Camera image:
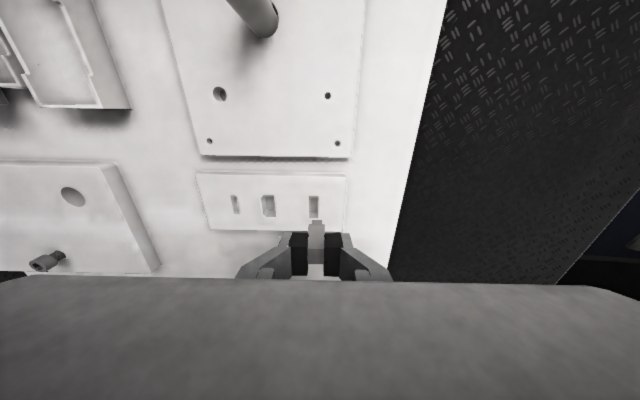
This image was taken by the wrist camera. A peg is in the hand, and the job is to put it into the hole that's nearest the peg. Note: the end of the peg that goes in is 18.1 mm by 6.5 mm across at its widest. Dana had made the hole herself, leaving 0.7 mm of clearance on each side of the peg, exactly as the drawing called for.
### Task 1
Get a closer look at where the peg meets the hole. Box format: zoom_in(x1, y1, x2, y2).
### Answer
zoom_in(260, 180, 360, 280)
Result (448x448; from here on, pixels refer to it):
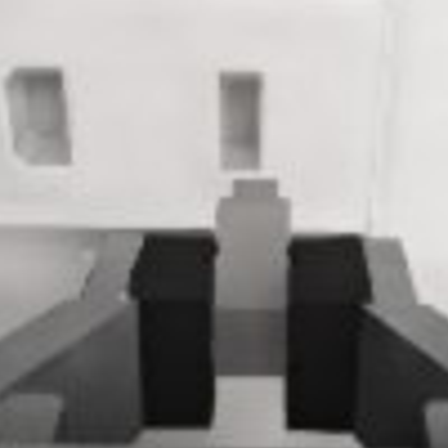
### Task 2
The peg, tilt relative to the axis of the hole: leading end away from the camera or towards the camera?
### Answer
Away
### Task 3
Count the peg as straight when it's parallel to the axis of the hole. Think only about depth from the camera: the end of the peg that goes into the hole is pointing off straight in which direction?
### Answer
Away from the camera
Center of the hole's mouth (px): (240, 123)
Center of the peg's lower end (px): (255, 235)
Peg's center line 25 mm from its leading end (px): (250, 340)
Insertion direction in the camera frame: [0.01, -0.43, 0.90]
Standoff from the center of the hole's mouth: 35 mm
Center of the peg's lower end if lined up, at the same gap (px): (229, 235)
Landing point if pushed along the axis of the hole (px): (260, 123)
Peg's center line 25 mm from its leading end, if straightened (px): (249, 358)
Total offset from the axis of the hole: 4 mm
